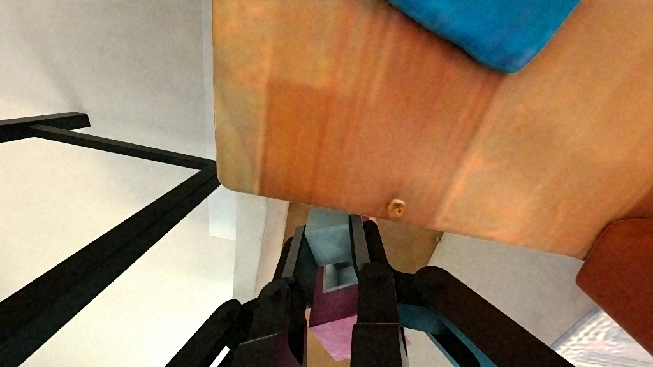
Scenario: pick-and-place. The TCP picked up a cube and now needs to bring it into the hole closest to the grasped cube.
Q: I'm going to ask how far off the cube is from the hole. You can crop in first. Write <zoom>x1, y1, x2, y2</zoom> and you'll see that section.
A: <zoom>280, 190, 410, 320</zoom>
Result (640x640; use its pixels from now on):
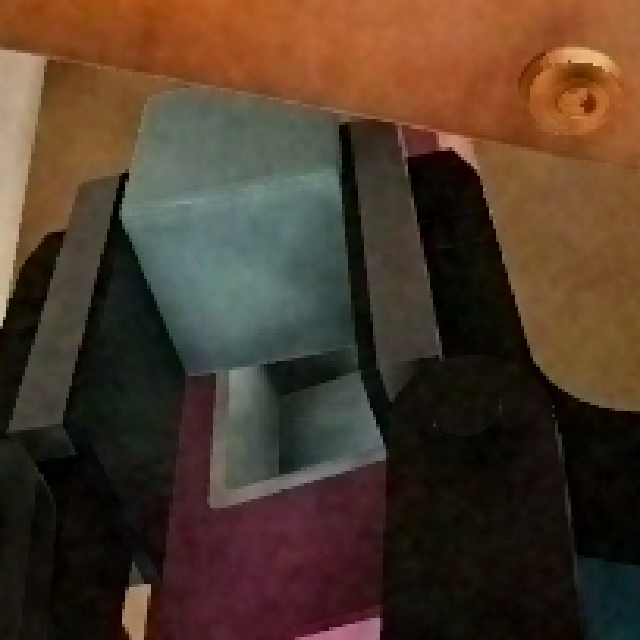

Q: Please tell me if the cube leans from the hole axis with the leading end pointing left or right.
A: Left

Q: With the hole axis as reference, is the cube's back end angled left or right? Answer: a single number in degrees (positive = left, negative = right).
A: -9

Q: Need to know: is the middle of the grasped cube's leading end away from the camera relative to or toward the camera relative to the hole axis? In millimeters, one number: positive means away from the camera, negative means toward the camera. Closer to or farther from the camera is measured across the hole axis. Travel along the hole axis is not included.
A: 7

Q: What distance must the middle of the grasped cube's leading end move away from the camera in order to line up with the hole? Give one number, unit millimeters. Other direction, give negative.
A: -7

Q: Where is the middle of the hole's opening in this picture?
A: [325, 369]

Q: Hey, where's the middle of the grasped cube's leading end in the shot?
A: [288, 289]

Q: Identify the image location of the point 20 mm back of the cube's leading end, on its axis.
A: [241, 156]

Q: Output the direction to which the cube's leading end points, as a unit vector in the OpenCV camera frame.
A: [0.29, 0.88, 0.39]

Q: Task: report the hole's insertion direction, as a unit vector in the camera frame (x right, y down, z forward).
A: [0.44, 0.82, 0.37]

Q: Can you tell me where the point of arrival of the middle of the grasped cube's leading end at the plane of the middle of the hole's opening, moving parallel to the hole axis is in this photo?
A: [312, 330]

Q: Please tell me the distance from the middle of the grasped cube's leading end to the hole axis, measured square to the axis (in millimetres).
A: 7 mm
